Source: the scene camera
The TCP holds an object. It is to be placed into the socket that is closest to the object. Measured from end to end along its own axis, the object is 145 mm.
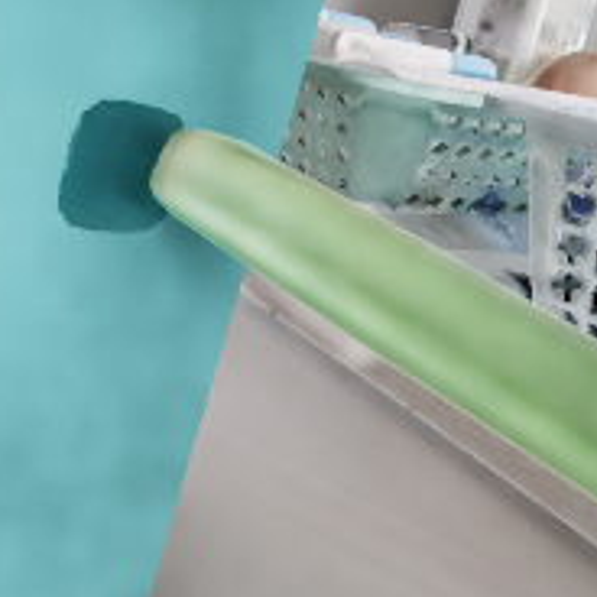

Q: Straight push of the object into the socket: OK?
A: Not yet. Tilt the object's rear end 10° up in the image and 7° closer to the camera, pivoting on its leading end. Shift the object 3.0 mm down in the image and 4.6 mm closer to the camera. Then slide it straight in.
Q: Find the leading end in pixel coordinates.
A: (181, 160)
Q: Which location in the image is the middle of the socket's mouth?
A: (126, 168)
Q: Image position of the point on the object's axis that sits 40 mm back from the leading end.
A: (501, 356)
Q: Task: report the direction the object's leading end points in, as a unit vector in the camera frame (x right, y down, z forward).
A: [-0.72, -0.48, 0.50]
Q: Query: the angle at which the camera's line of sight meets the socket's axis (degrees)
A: 49°
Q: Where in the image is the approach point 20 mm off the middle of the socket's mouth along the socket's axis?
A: (270, 222)
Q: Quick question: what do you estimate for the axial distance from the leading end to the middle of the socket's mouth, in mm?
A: 3.3 mm
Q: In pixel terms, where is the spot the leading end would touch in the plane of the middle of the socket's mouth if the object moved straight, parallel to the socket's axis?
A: (160, 152)
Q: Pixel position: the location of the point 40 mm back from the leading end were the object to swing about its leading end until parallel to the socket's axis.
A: (524, 279)
